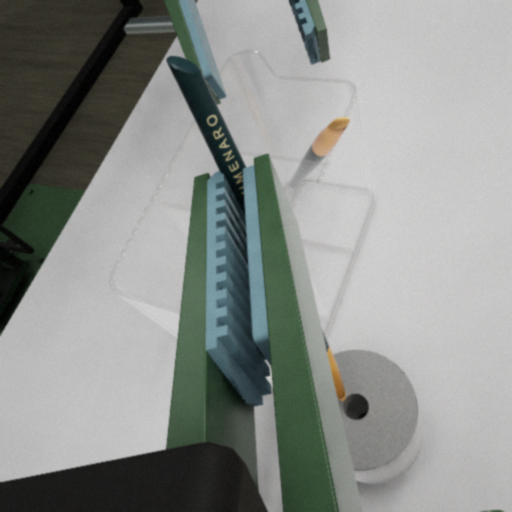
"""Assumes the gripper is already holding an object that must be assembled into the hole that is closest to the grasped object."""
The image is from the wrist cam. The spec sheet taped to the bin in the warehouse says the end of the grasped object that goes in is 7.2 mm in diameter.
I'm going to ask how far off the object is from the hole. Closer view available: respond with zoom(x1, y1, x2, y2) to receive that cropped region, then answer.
zoom(290, 370, 390, 470)
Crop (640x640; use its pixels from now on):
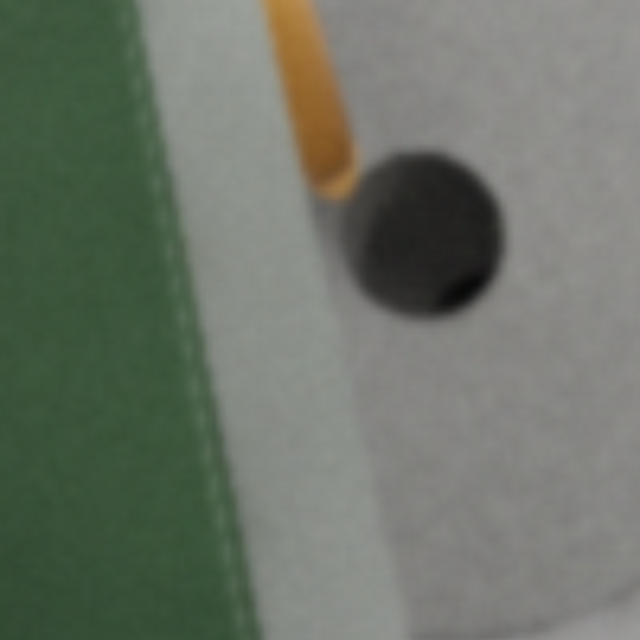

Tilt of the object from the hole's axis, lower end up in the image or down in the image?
down

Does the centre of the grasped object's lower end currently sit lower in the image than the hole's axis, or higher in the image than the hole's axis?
higher

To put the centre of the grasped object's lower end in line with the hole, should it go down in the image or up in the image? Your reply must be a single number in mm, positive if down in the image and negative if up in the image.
+2.4

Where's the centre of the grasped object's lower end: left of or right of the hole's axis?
left

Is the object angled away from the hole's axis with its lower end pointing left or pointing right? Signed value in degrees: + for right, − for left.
+1.2

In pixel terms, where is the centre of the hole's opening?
[420, 234]

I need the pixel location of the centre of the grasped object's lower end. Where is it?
[344, 198]

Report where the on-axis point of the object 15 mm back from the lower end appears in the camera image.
[292, 88]

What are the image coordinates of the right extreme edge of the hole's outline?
[504, 228]

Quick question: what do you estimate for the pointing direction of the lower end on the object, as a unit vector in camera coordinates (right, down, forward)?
[0.32, 0.63, 0.71]

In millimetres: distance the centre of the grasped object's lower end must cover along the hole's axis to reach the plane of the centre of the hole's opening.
0.3 mm

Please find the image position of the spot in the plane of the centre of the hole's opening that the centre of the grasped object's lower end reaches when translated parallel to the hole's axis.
[345, 199]

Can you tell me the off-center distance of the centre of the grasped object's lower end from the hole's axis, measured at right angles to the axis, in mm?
5.0 mm
